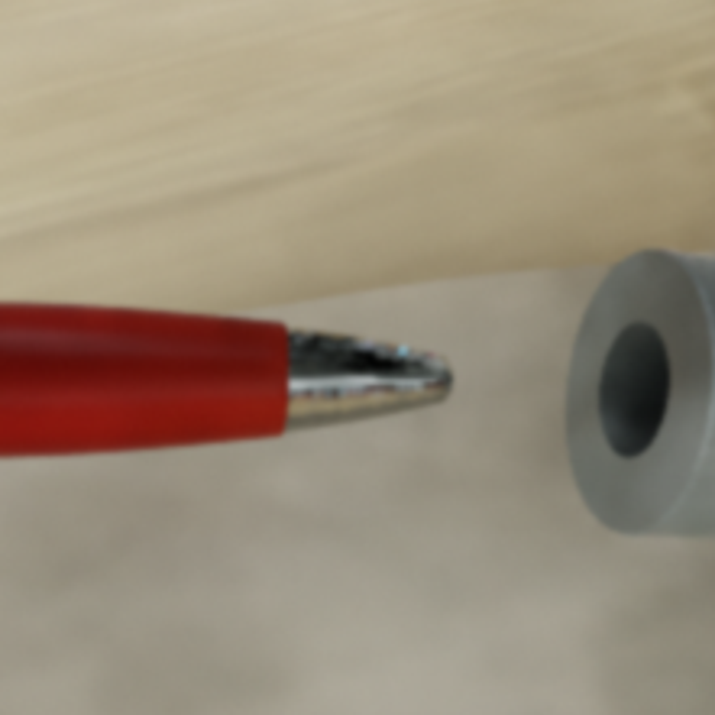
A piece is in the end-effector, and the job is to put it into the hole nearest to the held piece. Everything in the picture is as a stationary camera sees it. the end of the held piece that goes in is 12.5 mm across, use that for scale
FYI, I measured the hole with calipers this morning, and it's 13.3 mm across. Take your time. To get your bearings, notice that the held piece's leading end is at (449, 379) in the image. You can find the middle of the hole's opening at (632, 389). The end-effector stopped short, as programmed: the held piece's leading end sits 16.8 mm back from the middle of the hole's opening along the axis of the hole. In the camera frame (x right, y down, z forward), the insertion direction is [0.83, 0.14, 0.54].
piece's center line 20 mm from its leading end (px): (225, 379)
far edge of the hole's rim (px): (599, 386)
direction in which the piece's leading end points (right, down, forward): [0.93, 0.03, 0.37]
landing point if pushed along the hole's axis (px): (604, 395)
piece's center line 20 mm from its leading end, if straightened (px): (234, 357)
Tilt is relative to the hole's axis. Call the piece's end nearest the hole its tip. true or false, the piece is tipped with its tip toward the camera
true
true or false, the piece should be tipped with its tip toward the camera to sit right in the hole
false
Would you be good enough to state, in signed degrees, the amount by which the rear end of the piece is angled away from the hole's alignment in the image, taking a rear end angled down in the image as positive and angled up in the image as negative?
+6°
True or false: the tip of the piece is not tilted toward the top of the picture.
False
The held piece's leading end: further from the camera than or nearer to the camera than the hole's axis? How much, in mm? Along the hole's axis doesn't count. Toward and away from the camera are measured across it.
5.4 mm further
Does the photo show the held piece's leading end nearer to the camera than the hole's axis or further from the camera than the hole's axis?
further
